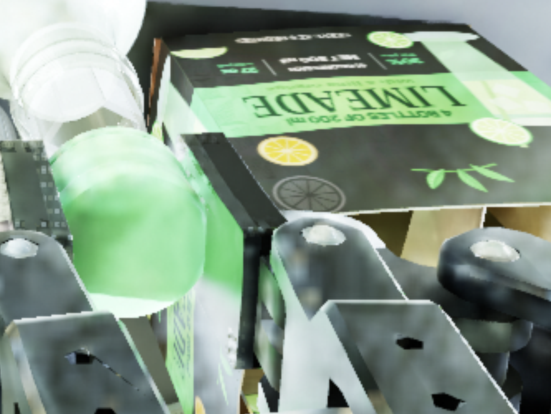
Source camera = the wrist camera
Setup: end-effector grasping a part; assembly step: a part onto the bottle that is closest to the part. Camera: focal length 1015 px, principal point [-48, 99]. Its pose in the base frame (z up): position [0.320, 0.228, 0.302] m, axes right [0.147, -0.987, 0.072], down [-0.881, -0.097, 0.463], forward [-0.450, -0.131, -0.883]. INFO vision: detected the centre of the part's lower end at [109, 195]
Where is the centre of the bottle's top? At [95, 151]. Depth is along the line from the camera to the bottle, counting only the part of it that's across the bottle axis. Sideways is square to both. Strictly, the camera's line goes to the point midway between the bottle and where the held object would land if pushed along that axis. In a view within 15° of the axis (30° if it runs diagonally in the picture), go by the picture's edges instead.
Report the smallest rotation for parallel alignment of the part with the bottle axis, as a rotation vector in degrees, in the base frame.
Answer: [3, -5, 0]
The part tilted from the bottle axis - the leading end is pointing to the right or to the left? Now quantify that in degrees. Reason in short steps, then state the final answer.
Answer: Leading end at [109, 195]
10 mm back along its center line: [121, 225]
If it were straight, that would be at [122, 230]
The difference has a component of 0.0 px to the left
At about 6.44 px/mm, that's 0.0 / 6.44 = 0.0 mm
Its back end leans asin(0.0 / 10) = 0° that way
Final answer: 0°
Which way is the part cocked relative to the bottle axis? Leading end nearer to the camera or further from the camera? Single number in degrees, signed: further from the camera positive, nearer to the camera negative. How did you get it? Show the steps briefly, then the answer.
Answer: If it were straight, the part would be seen about 35° from end-on
It's seen about 30° from end-on
Its back end leans 35 - 30 = 5° nearer to the camera, so its leading end points further from the camera
Final answer: +5
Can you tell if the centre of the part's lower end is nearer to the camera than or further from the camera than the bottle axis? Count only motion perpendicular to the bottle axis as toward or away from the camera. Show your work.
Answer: Leading end at [109, 195], bottle at [95, 151]
Gap along the axis ≈ 11.1 mm
Pushed straight on, it lands at [96, 160]
Its miss has a component of 8.8 px further from the camera
Scale that way ≈ 4.83 px/mm
Offset = 8.8 / 4.83 = 1.8 mm
Final answer: Further
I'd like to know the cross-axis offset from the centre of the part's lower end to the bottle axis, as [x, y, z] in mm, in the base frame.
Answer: [1.8, 0.6, 0.0]
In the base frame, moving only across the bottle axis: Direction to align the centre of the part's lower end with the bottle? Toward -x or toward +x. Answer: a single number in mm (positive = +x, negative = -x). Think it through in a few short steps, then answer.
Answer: Move to the right ≈ 0.4 mm, along [0.50, -0.87, 0.00]
Move further from the camera ≈ -1.8 mm, along [-0.87, -0.50, 0.00]
x: 0.4 × 0.5 + -1.8 × -0.87 = 1.8 mm
Final answer: +1.8
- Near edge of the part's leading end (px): [84, 131]
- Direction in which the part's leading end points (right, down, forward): [-0.04, -0.38, 0.92]
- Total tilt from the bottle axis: 6°
